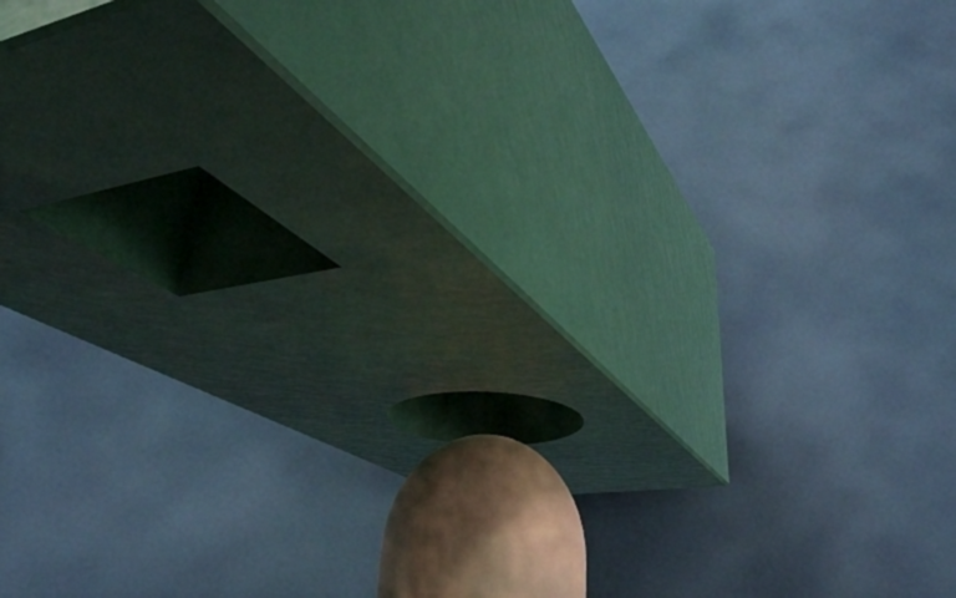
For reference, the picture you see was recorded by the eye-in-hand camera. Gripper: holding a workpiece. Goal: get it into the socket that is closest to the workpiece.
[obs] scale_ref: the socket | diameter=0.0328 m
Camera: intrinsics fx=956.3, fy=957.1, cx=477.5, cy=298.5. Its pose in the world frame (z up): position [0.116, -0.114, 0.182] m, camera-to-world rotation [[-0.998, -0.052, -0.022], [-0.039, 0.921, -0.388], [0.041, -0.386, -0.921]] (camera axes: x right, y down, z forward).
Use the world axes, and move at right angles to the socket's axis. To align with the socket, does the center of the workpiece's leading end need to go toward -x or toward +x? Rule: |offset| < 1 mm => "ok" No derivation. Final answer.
ok
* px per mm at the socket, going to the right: 6.0
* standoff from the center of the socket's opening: 4 mm
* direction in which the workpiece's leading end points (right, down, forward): [0.06, -0.87, 0.49]
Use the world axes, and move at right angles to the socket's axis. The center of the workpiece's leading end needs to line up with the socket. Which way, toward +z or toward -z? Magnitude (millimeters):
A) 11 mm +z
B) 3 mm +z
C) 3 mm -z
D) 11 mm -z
C
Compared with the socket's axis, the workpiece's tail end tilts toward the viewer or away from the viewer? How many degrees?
toward, 7°
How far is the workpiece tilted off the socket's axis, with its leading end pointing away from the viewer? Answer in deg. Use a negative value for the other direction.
7
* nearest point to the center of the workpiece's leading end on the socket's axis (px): (484, 444)
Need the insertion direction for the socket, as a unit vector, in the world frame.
[0.00, -1.00, 0.00]
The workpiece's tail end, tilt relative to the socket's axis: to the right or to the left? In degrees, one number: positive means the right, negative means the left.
-1
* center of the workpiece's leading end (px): (489, 439)
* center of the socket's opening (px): (485, 420)
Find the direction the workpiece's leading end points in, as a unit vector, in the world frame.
[-0.02, -0.99, -0.11]
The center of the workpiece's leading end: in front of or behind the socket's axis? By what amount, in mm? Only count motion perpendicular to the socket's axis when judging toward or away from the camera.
in front, 3 mm
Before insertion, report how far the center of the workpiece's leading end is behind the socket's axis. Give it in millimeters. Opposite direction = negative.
-3
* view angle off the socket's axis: 74°
